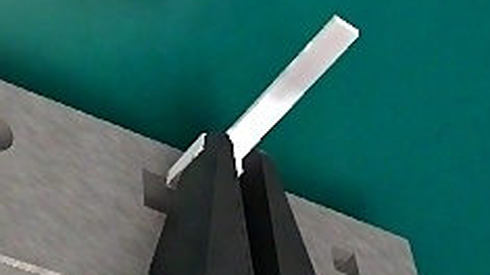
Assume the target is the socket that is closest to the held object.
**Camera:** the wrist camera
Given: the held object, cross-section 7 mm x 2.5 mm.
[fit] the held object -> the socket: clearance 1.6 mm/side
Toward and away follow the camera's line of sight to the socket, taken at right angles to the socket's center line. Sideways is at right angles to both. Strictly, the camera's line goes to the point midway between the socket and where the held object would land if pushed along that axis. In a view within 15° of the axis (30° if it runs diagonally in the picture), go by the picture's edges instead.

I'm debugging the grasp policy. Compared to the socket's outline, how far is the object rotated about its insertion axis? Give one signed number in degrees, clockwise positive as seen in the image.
12.3°
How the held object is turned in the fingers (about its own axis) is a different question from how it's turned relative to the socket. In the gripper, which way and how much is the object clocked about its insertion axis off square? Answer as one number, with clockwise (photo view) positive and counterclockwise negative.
13.3°
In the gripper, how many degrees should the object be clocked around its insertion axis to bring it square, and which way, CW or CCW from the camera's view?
13.3° CCW
